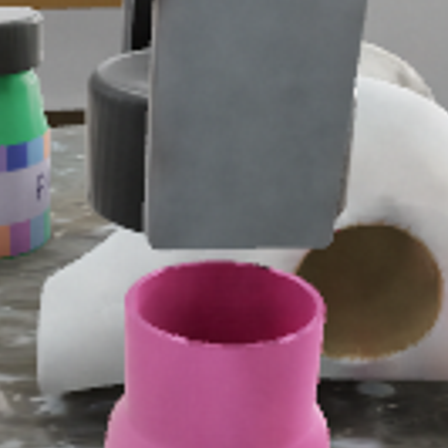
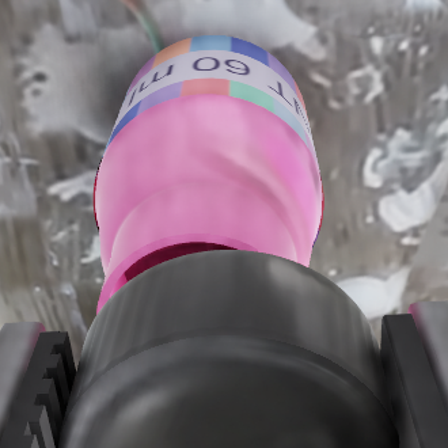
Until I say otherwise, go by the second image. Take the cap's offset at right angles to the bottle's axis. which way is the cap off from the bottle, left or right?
right
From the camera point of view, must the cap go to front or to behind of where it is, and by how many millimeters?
To behind, 1.8 mm
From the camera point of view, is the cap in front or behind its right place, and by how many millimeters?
In front, 1.8 mm
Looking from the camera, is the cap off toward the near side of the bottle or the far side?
Near side
